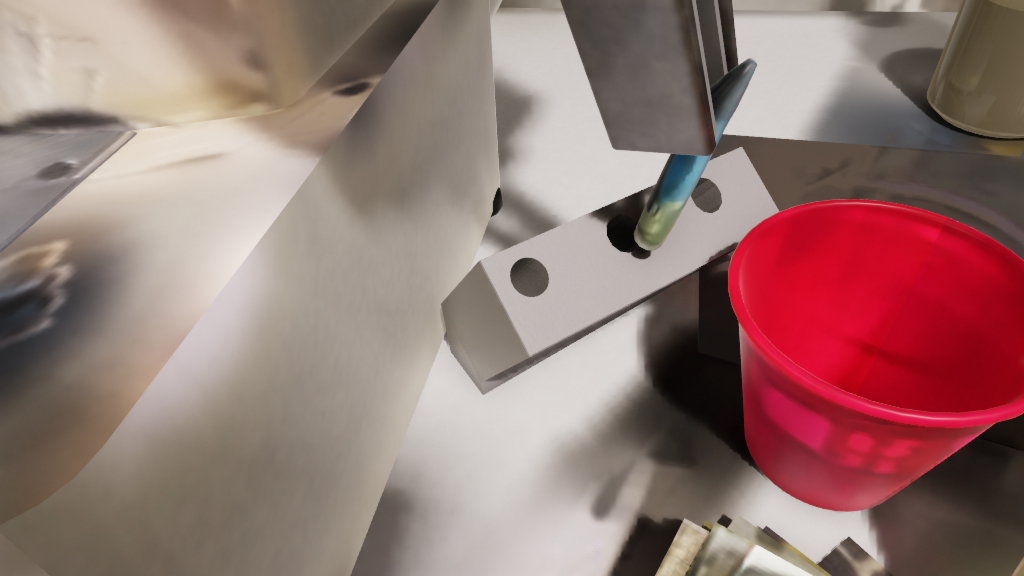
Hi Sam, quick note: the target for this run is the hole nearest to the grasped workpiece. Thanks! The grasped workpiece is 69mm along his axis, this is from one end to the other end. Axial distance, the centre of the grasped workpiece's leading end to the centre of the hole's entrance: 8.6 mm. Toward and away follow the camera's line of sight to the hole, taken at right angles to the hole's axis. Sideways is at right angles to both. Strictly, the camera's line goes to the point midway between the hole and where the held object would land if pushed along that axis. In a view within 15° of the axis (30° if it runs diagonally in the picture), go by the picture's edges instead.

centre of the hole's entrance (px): (624, 233)
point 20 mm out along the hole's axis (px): (656, 209)
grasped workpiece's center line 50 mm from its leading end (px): (706, 125)
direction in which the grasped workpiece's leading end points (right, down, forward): [-0.11, 0.48, 0.87]
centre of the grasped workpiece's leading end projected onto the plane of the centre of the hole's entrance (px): (634, 246)
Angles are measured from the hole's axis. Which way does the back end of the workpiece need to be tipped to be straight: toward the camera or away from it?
The back end needs to be tipped away from the camera.
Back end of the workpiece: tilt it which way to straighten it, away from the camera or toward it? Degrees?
Away from the camera, 2°
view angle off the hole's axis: 35°
